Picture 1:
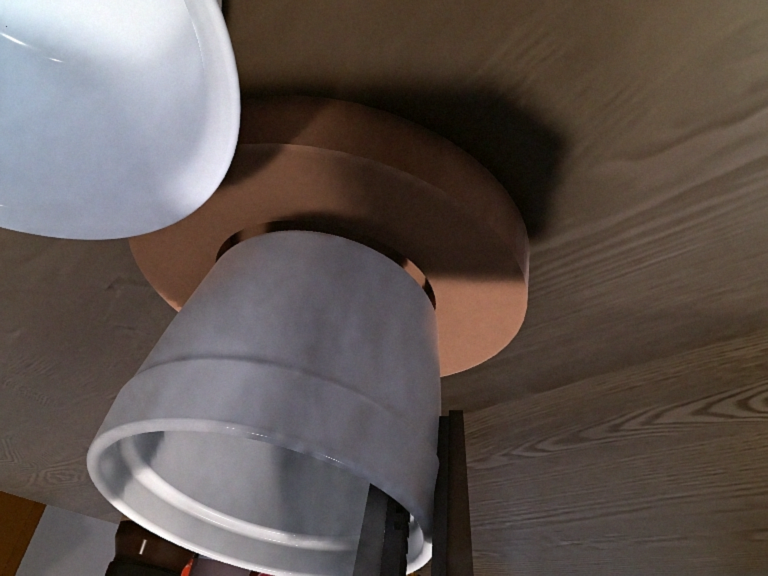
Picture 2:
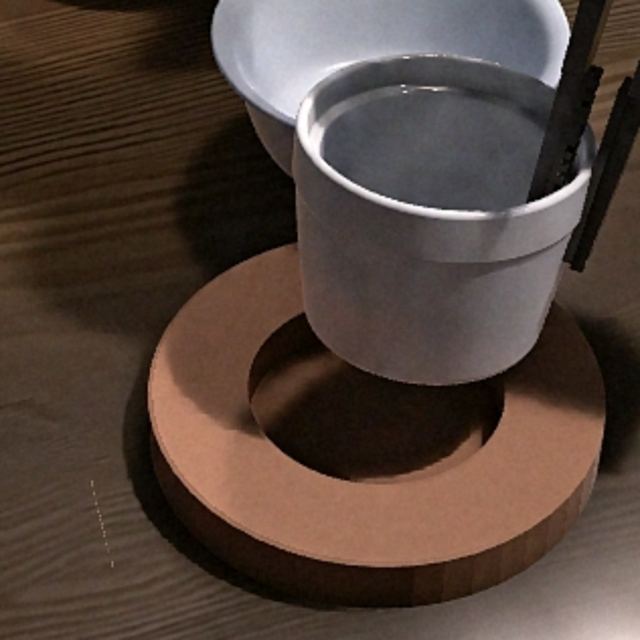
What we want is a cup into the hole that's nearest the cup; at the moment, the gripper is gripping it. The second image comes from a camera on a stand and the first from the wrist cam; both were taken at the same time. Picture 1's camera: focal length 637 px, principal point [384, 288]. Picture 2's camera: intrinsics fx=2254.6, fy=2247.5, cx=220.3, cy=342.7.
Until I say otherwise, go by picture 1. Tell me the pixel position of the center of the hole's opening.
[325, 293]
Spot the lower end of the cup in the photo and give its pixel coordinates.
[324, 311]
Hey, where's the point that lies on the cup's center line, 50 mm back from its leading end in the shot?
[278, 459]
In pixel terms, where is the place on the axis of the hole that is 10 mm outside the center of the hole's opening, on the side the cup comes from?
[318, 317]
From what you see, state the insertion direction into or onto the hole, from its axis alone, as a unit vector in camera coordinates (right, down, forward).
[0.16, -0.82, 0.55]
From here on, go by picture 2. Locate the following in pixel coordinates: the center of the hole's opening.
[376, 387]
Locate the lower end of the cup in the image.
[421, 314]
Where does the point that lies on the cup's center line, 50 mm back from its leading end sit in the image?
[440, 176]
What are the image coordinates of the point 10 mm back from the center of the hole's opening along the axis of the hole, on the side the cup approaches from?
[377, 364]
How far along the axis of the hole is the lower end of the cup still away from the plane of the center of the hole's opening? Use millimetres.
18 mm
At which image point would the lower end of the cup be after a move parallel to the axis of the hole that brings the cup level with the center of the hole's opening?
[418, 356]
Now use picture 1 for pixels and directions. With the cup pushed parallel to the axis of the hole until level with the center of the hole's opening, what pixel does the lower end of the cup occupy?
[336, 265]
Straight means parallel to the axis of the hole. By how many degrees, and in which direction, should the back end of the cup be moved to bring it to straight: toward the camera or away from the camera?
7.9°, away from the camera
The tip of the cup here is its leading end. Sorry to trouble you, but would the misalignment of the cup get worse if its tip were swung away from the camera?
Yes
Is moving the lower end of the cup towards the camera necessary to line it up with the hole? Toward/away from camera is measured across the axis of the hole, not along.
no
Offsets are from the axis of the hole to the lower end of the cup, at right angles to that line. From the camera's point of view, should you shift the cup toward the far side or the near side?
The far side
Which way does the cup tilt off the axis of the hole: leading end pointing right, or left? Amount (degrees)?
right, 2.3 degrees
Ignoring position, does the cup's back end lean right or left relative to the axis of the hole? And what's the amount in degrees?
left, 2.3 degrees
